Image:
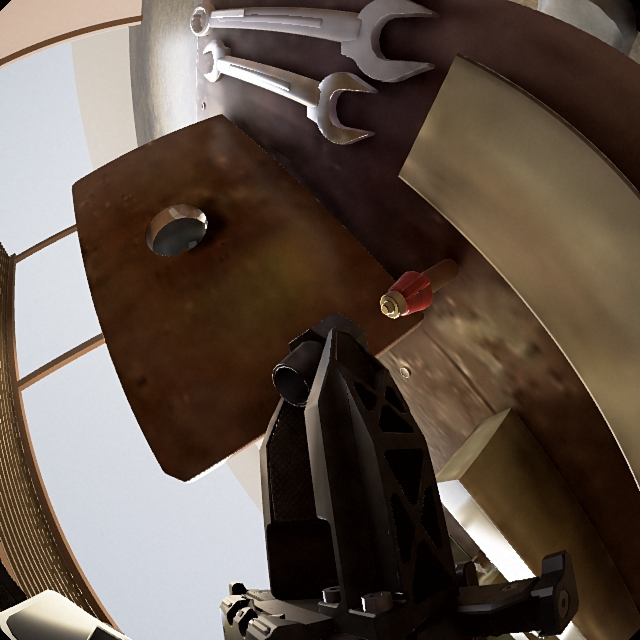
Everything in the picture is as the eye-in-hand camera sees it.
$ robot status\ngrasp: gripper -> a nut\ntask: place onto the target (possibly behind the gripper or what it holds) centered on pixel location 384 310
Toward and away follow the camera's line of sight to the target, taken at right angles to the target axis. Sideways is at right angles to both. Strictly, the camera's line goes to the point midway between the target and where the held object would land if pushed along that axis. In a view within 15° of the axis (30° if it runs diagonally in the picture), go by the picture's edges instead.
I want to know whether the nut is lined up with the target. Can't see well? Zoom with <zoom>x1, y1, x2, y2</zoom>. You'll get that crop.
<zoom>270, 260, 430, 420</zoom>
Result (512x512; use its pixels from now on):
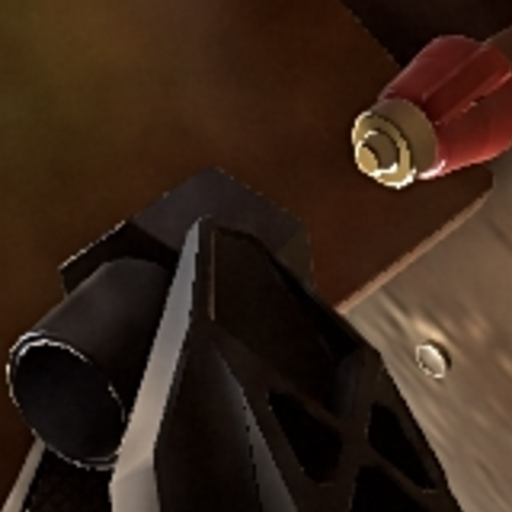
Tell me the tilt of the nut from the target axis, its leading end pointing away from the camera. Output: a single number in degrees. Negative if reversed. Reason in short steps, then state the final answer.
If it were straight, the nut would be seen about 61° from end-on
It's seen about 40° from end-on
Its back end leans 61 - 40 = 21° toward the camera, so its leading end points away from the camera
Answer: 21
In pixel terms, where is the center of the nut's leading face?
(229, 266)
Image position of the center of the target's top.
(366, 160)
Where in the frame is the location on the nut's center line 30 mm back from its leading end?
(66, 404)
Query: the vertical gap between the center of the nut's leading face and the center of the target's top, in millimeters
25.0 mm
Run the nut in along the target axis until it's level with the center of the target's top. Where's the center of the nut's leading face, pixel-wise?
(374, 174)
